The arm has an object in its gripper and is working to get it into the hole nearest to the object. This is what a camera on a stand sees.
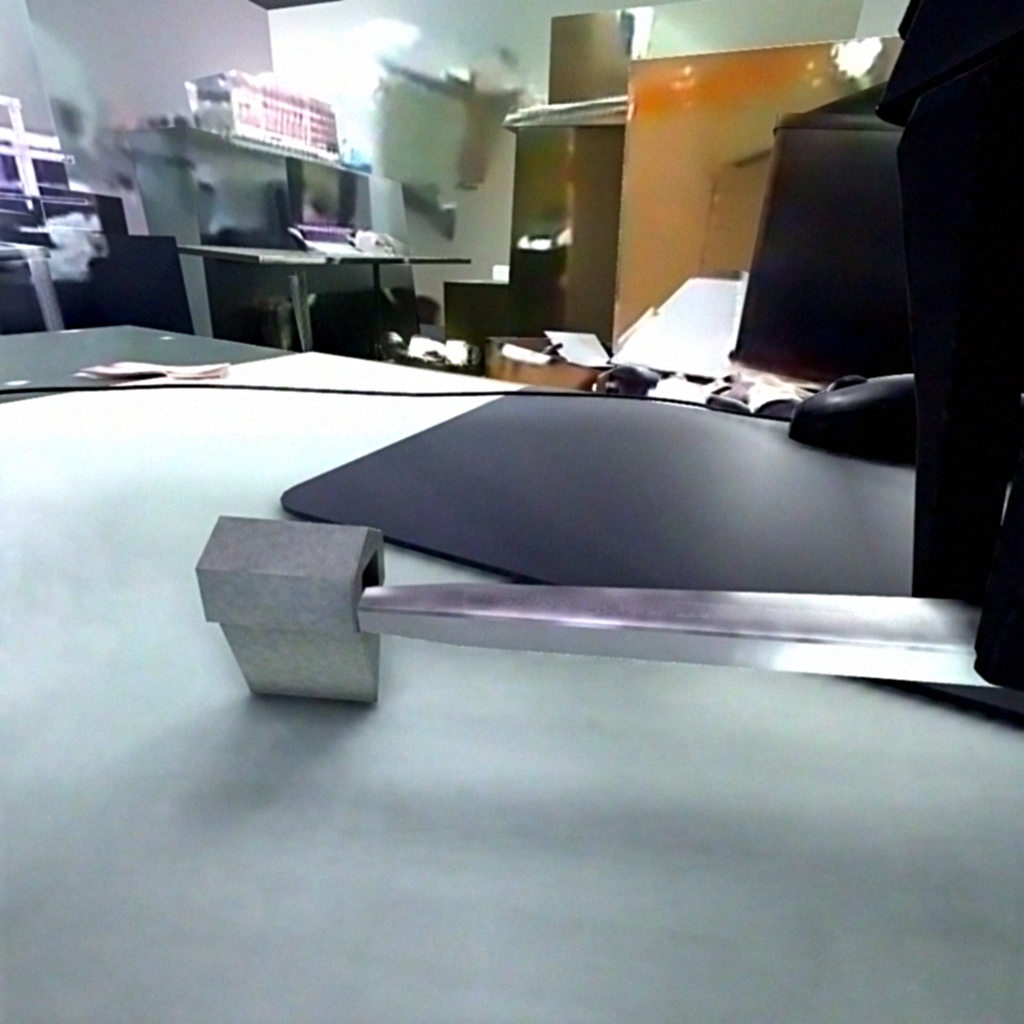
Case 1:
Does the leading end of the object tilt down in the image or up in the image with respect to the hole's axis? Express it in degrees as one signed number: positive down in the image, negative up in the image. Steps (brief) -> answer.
Leading end at (363, 608)
50 mm back along its center line: (680, 625)
If it were straight, that would be at (679, 633)
The difference has a component of 8.1 px up in the image
At about 6.52 px/mm, that's 8.1 / 6.52 = 1.2 mm
Its tail end leans asin(1.2 / 50) = 1° that way, so its leading end points down in the image
So: +1

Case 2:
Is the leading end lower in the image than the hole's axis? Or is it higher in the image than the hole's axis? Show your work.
Leading end at (363, 608), hole at (370, 579)
Gap along the axis ≈ 0.9 mm
Pushed straight in, it lands at (357, 608)
Its miss has a component of 30.0 px down in the image
Scale that way ≈ 6.15 px/mm
Offset = 30.0 / 6.15 = 4.9 mm
So: lower

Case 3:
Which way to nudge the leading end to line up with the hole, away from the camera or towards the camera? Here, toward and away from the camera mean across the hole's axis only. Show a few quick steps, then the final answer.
Leading end at (363, 608), hole at (370, 579)
Gap along the axis ≈ 0.9 mm
Pushed straight in, it lands at (357, 608)
Its miss has a component of 10.3 px towards the camera
Scale that way ≈ 1.67 px/mm
Offset = 10.3 / 1.67 = 6.2 mm
So: away

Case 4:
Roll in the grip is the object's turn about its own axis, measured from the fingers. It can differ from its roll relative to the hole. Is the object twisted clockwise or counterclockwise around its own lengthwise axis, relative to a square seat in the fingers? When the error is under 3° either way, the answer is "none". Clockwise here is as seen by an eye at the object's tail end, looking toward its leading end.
counterclockwise

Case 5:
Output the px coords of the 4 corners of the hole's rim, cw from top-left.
(377, 547), (379, 583), (364, 612), (361, 574)

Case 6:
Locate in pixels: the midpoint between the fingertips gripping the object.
(983, 658)

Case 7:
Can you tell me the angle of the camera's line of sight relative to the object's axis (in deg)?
74

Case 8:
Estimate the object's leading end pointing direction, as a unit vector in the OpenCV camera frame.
[-1.00, -0.05, 0.03]

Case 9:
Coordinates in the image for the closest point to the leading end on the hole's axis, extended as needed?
(376, 579)
